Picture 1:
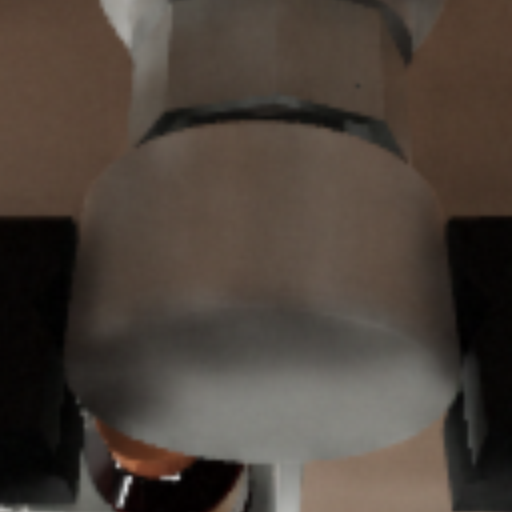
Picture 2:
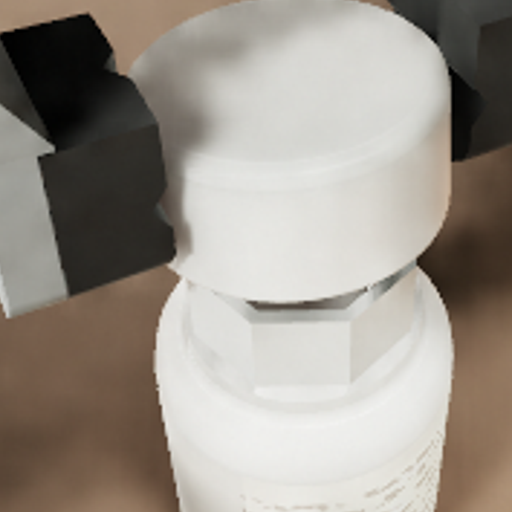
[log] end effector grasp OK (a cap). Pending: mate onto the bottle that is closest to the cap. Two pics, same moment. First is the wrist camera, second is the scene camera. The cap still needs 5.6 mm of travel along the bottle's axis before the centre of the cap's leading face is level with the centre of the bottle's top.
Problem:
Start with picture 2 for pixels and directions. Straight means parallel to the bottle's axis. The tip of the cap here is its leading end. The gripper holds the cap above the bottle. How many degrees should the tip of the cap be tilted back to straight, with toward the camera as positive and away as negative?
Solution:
-8°
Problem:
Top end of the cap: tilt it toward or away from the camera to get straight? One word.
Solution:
toward
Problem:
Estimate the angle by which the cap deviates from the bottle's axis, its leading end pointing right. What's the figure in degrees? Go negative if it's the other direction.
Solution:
+3
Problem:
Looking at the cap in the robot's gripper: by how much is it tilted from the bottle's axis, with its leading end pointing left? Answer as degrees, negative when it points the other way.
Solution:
-3
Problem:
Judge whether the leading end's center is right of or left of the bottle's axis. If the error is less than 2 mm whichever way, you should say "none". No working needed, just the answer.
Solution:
none
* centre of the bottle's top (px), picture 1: [268, 164]
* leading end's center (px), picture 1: [260, 227]
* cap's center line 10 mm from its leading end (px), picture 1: [259, 339]
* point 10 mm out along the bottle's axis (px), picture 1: [266, 277]
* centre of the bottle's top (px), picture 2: [301, 230]
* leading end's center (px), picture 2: [296, 196]
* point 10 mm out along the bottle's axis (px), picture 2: [299, 161]
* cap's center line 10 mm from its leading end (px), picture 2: [287, 111]
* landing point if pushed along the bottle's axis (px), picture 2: [297, 234]
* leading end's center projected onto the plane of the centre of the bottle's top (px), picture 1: [261, 165]
